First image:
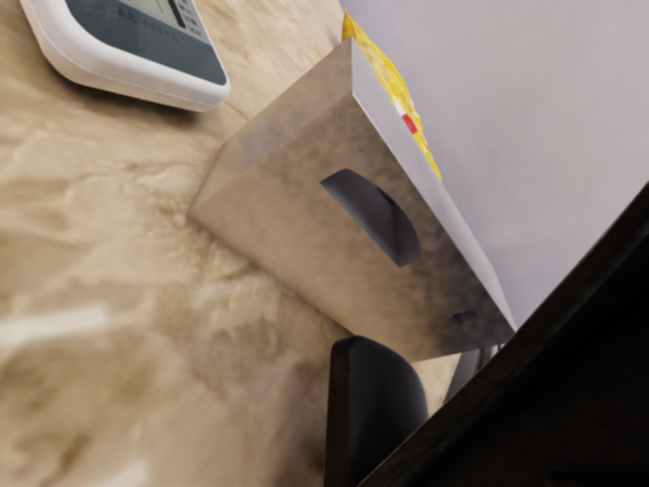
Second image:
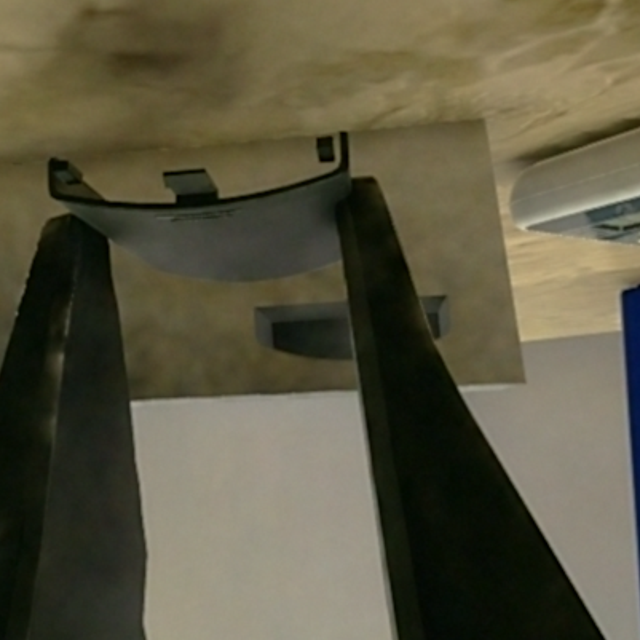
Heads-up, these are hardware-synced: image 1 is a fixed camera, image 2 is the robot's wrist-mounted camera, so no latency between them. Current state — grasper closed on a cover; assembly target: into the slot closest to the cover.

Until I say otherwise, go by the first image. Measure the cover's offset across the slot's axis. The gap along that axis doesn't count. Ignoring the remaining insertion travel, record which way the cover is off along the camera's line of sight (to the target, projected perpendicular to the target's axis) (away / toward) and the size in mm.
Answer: Away, 19 mm
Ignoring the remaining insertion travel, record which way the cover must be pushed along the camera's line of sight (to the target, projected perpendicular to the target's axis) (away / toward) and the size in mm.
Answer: Toward, 19 mm
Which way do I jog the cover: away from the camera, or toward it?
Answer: toward
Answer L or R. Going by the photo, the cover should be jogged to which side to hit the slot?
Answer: R
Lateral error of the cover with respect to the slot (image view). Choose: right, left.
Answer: Left
